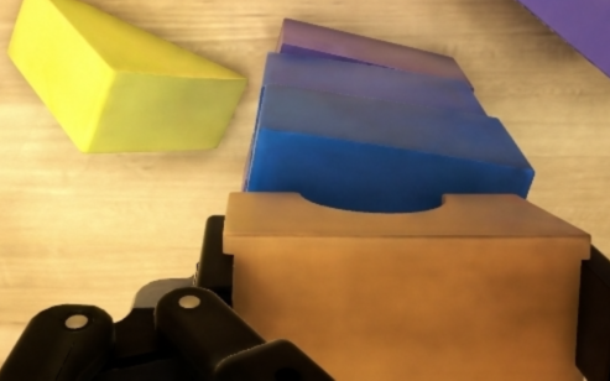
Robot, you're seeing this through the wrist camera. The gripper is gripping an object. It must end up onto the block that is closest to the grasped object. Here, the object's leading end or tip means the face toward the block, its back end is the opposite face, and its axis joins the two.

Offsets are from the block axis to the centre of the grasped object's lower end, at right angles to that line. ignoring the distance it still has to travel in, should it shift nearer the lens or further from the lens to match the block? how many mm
further from the lens, 12 mm
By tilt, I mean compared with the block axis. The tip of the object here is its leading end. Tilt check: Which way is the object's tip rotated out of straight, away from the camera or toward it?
The tip is rotated 15° away from the camera.
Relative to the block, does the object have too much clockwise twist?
No.
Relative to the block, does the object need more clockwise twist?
Yes.
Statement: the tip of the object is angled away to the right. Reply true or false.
false
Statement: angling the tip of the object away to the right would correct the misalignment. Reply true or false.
true
